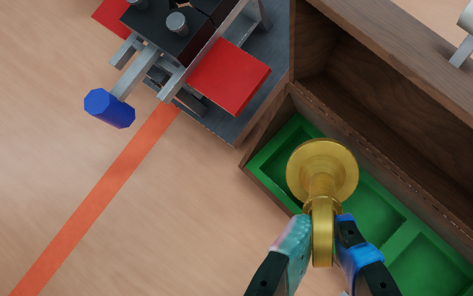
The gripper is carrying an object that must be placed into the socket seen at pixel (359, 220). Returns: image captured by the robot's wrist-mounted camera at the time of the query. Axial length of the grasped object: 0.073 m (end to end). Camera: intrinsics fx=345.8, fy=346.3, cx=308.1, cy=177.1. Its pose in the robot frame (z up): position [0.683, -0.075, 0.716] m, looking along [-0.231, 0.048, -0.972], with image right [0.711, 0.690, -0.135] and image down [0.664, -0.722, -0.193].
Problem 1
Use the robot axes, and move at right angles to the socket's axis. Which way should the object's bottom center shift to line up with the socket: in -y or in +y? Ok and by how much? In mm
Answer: -y, 3.3 mm
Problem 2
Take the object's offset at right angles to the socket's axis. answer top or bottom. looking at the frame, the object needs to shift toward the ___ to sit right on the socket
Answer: bottom
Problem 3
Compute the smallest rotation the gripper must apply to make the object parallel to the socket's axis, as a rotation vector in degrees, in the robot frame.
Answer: [-23, -29, 0]
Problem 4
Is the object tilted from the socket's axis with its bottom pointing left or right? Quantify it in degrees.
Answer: Left, 4 degrees
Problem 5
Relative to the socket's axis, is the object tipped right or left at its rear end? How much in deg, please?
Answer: Right, 4 degrees
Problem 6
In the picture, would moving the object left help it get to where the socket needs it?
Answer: No
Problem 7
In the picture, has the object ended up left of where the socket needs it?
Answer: Yes
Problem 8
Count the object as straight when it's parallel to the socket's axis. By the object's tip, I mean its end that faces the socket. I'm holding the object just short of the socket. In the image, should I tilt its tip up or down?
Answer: Down
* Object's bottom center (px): [322, 171]
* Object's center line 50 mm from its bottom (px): [322, 220]
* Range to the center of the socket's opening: 23.1 cm
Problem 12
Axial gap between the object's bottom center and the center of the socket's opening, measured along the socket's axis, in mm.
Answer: Hard to tell from nearly end-on: probably 23 to 47 mm. A look from the side would help.
